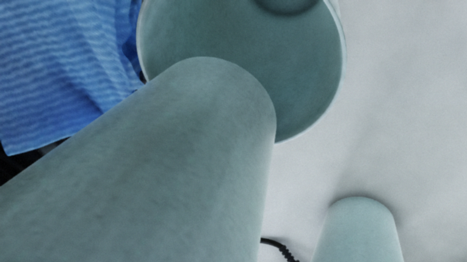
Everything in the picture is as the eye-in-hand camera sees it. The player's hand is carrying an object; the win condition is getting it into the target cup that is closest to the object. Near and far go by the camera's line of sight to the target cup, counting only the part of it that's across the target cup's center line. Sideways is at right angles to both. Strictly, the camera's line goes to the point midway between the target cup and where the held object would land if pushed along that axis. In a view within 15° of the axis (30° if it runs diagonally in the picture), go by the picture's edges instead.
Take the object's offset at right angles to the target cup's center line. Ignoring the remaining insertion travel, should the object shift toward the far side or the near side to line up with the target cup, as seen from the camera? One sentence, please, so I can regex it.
It should shift toward the near side.
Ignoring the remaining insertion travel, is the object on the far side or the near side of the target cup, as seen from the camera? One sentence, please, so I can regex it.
It is on the far side.
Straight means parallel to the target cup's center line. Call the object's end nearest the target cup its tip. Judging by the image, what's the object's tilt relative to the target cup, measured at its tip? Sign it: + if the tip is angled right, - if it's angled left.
2°
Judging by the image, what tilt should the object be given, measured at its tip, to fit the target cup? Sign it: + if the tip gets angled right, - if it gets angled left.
-2°
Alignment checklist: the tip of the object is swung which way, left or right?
right
